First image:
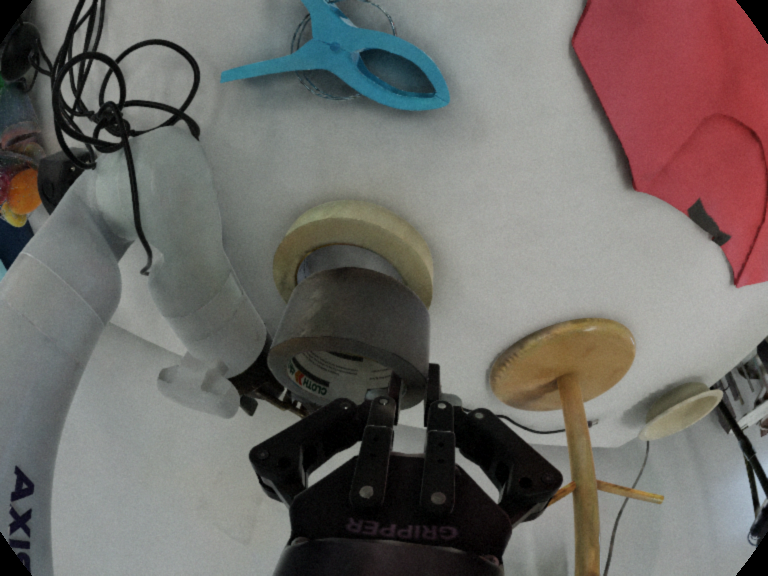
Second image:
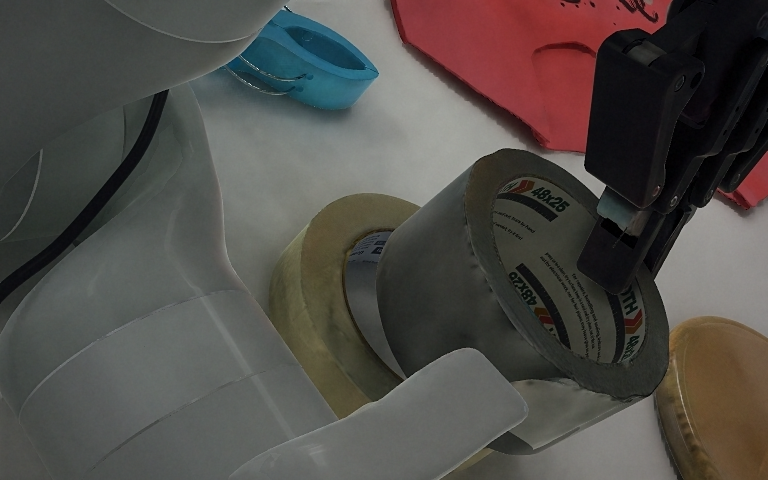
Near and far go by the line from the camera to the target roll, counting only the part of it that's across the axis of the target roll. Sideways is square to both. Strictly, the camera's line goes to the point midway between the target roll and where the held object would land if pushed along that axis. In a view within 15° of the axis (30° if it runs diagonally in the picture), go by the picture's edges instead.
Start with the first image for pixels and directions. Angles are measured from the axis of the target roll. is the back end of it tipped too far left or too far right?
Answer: right
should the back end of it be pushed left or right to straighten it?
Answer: left
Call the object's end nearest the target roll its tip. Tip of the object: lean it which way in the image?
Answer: Right
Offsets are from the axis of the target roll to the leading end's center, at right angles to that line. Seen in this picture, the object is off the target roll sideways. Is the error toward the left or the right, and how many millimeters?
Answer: Toward the right, 12 mm
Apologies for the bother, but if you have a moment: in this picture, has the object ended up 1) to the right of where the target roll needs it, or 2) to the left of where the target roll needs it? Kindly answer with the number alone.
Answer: 1
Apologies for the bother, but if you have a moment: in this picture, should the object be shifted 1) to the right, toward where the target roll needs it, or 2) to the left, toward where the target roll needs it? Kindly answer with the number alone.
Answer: 2
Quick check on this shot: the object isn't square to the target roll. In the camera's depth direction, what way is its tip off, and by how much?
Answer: Toward the camera, 3.1°
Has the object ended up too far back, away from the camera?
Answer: Yes
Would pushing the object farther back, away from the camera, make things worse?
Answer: Yes
